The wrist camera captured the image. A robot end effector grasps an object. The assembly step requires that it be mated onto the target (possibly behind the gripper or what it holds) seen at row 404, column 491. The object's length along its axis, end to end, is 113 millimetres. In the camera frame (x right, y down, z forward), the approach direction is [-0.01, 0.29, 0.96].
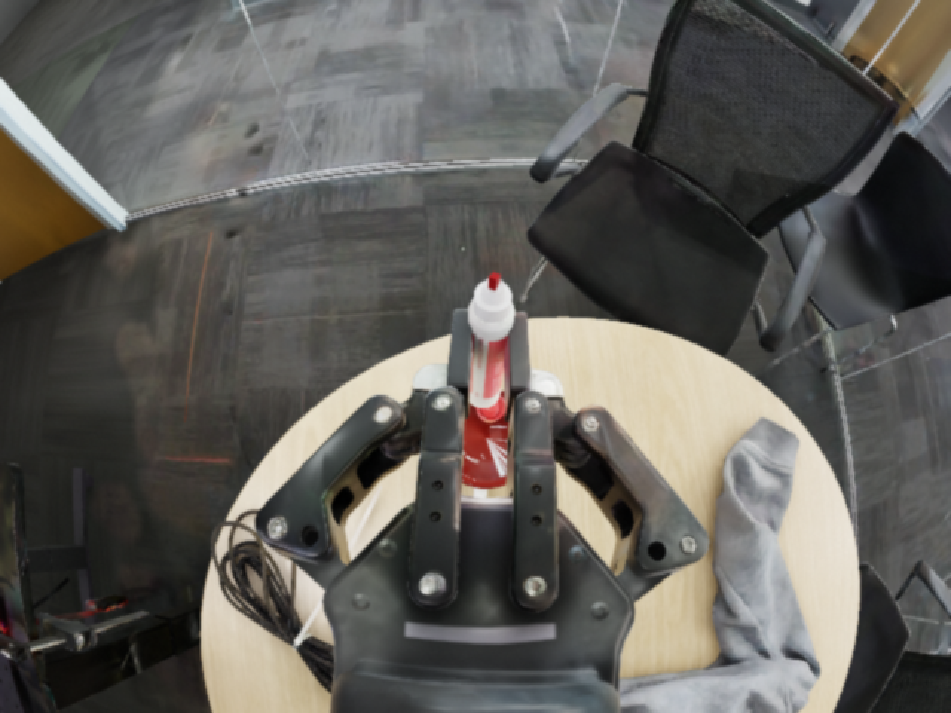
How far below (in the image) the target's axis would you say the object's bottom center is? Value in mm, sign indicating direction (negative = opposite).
0
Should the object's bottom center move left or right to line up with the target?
right
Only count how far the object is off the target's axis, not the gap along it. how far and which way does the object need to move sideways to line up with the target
6 mm right
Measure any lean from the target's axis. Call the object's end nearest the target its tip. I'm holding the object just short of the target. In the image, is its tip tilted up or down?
Down
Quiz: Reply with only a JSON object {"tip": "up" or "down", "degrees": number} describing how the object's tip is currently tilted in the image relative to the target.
{"tip": "down", "degrees": 7.2}
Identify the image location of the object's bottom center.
(483, 393)
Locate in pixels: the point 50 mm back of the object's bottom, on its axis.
(486, 355)
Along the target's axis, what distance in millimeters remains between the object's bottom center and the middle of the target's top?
Hard to tell from nearly end-on: probably 28 to 57 mm. A side view would settle it.
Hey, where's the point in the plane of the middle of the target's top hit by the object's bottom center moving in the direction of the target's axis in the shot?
(481, 405)
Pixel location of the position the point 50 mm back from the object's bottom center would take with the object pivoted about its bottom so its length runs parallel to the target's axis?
(486, 369)
